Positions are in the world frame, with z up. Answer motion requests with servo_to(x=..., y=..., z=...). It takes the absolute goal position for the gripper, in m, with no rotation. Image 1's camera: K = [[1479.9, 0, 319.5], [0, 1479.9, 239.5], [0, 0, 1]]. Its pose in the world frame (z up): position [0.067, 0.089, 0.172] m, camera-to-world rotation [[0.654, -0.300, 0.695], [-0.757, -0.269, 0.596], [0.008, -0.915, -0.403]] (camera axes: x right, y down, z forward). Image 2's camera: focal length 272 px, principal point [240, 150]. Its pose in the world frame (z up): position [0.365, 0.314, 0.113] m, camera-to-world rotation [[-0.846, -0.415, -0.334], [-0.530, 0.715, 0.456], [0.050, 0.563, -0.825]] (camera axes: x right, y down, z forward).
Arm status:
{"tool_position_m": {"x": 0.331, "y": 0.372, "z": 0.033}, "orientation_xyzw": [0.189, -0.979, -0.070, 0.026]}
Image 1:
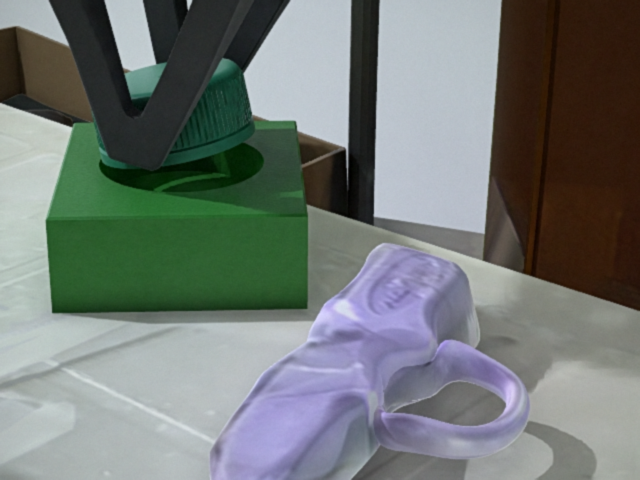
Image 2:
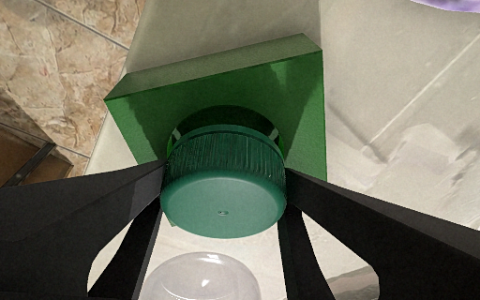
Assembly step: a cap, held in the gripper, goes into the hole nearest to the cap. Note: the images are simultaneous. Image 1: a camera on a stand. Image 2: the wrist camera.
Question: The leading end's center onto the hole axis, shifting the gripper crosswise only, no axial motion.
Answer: servo_to(x=0.331, y=0.371, z=0.033)
